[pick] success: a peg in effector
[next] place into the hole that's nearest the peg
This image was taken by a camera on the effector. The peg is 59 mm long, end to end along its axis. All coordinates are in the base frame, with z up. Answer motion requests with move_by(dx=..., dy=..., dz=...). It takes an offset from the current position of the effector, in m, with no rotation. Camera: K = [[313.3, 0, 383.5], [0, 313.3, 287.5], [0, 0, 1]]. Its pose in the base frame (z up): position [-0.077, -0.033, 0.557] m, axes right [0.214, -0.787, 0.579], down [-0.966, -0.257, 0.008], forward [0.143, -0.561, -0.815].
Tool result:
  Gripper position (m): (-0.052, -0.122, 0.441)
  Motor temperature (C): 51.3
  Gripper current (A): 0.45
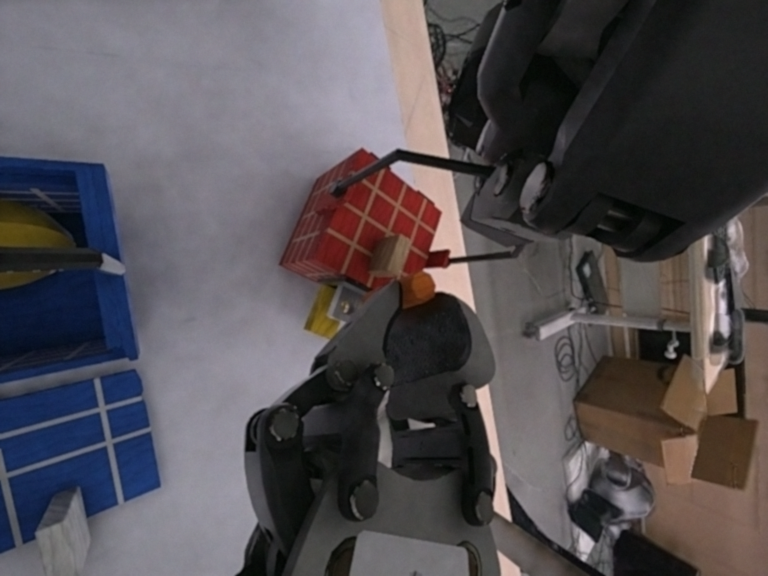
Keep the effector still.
move_by(dx=0.000, dy=0.000, dz=0.000)
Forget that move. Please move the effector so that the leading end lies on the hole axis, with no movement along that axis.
move_by(dx=-0.001, dy=0.002, dz=0.000)
